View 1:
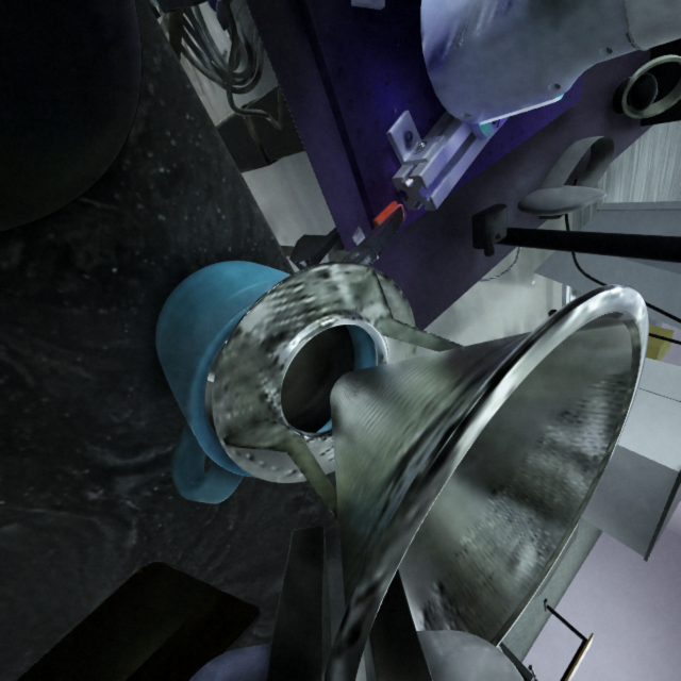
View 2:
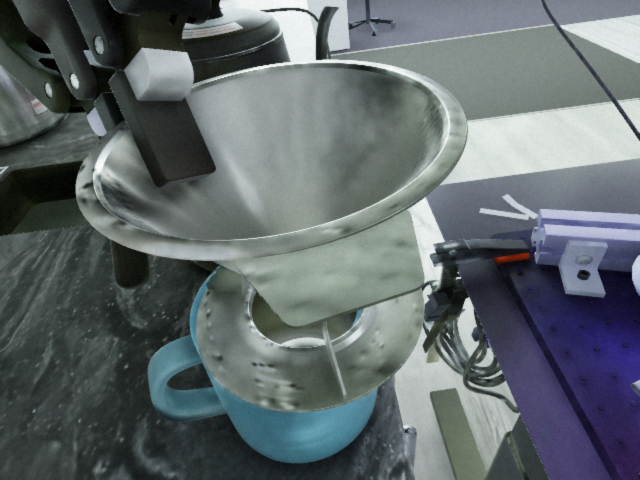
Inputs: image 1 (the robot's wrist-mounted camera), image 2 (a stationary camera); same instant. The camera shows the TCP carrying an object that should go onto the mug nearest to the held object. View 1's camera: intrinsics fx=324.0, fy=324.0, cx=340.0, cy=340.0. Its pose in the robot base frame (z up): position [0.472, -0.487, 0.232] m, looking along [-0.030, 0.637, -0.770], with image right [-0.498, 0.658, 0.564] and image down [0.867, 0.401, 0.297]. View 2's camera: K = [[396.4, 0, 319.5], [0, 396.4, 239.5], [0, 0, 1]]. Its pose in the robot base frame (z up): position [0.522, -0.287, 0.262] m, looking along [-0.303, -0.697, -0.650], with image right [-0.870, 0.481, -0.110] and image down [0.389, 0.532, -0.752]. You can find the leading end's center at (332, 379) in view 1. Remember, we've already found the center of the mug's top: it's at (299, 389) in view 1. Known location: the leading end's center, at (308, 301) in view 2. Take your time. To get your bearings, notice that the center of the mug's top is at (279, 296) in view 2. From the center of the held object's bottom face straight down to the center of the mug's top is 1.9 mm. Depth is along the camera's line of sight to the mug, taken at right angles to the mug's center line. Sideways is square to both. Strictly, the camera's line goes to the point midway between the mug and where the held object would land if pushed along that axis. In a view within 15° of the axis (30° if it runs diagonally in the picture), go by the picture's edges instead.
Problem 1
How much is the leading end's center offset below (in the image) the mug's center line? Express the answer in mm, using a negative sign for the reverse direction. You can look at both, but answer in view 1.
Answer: -11

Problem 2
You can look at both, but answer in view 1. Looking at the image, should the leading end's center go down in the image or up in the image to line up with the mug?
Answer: down

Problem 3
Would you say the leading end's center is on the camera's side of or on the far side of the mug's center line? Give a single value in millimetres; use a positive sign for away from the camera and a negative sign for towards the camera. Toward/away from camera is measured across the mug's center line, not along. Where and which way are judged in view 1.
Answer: 9

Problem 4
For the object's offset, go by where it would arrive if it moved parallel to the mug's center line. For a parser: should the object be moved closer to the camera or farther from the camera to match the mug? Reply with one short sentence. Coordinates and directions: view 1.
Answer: It should be moved closer to the camera.
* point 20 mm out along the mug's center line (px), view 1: (326, 412)
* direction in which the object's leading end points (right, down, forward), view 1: [-0.57, -0.32, 0.76]
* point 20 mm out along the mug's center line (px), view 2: (270, 265)
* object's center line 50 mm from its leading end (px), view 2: (288, 210)
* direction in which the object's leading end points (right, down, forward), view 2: [0.12, 0.74, 0.67]
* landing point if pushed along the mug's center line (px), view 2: (308, 303)
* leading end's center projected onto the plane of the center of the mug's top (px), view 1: (330, 377)

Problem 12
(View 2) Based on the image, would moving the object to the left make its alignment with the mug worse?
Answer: No

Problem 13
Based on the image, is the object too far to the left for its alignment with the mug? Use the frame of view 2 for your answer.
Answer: No
